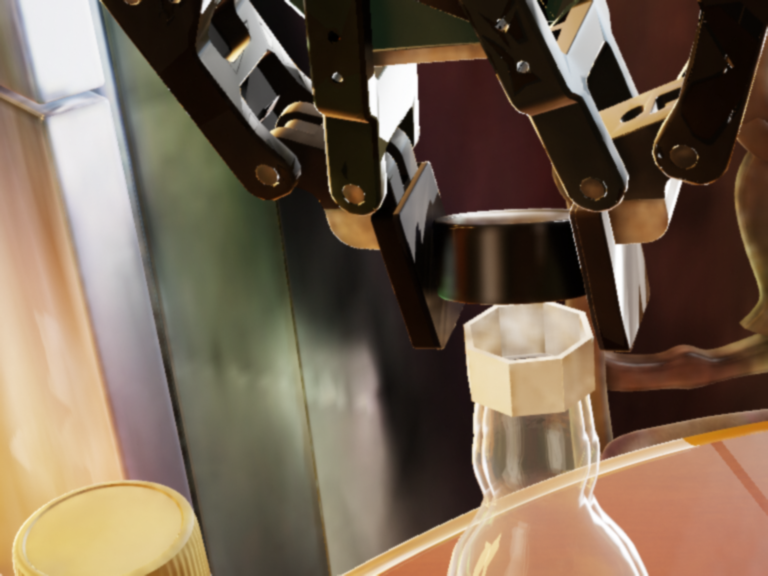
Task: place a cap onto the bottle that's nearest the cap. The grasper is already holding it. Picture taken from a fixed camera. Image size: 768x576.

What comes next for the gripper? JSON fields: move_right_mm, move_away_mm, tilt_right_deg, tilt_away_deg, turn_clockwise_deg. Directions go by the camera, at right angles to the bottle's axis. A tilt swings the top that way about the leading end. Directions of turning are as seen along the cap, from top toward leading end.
{"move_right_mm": 2.1, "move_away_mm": 2.2, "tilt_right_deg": -1, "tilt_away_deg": -19, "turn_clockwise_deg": 0}
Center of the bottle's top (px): x=527, y=330
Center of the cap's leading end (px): x=515, y=293
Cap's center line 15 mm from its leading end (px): x=512, y=225
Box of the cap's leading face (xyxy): [437, 281, 595, 307]
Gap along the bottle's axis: 10.6 mm
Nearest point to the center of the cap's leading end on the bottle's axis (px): x=524, y=288
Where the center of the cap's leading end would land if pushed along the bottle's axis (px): x=518, y=335
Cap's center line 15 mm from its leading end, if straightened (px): x=511, y=231
